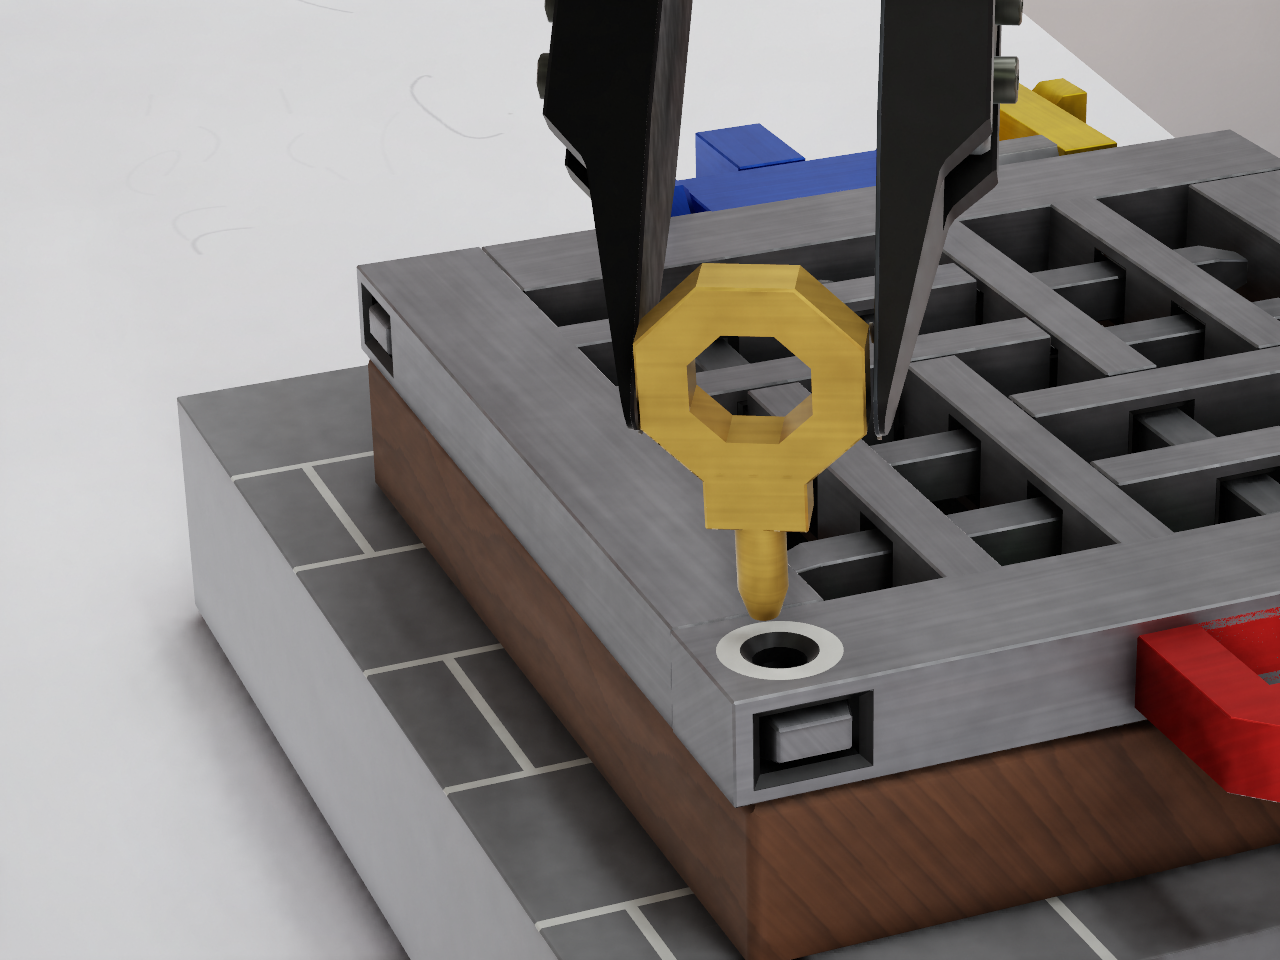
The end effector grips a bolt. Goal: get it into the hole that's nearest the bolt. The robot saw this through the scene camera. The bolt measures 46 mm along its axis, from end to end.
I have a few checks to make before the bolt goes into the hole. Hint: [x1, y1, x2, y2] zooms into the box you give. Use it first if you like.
[540, 370, 920, 750]
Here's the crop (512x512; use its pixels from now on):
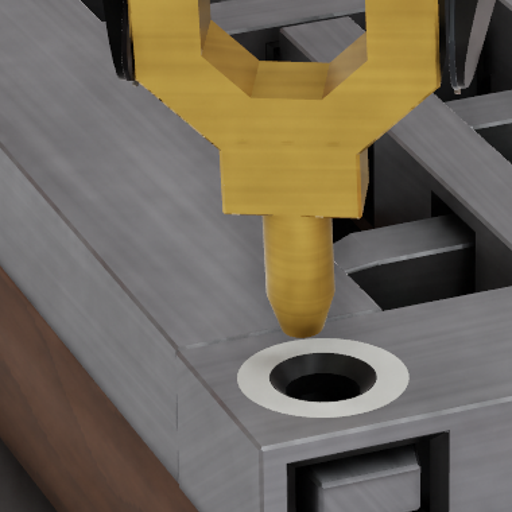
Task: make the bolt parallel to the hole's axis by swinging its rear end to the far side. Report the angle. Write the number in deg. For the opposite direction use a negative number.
8
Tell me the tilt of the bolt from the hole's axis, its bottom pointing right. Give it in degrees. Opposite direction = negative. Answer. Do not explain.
2
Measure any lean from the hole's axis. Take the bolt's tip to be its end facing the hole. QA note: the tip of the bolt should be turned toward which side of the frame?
Left
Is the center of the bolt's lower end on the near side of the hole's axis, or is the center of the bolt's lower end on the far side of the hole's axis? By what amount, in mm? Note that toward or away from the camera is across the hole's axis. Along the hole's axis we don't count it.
far side, 3 mm
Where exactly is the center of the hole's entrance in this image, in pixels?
(323, 377)
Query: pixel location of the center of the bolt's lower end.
(302, 328)
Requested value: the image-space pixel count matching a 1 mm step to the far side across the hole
5.3
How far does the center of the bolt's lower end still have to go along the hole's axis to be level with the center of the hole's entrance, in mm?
3 mm
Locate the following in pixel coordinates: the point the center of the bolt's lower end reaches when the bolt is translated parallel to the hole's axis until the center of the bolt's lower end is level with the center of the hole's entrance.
(302, 361)
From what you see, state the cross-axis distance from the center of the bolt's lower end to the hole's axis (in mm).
3 mm
